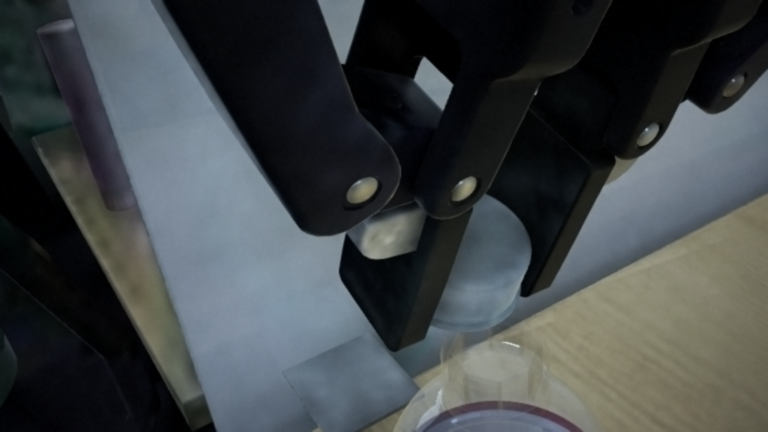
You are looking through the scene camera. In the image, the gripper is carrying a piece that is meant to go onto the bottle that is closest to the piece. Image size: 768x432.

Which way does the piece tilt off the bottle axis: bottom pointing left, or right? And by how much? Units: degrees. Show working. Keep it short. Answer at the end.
Bottom at (448,273)
10 mm back along its center line: (461,239)
If it were straight, that would be at (445,232)
The difference has a component of 15.7 px right
At about 5.22 px/mm, that's 15.7 / 5.22 = 3.0 mm
Its tail end leans asin(3.0 / 10) = 17° that way, so its bottom points left
=> left, 17°
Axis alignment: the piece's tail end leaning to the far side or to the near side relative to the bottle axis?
near side
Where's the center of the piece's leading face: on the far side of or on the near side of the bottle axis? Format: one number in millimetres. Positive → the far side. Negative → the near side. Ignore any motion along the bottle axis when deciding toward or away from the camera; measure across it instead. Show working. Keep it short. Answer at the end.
Bottom at (448,273), bottle at (494,350)
Gap along the axis ≈ 30.2 mm
Pushed straight on, it lands at (457,379)
Its miss has a component of 27.8 px to the near side
Scale that way ≈ 3.17 px/mm
Offset = 27.8 / 3.17 = 8.8 mm
=> -8.8
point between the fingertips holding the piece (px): (442,284)
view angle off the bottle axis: 46°
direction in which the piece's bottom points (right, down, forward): [-0.18, 0.70, 0.69]
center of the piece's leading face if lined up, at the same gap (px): (490,245)
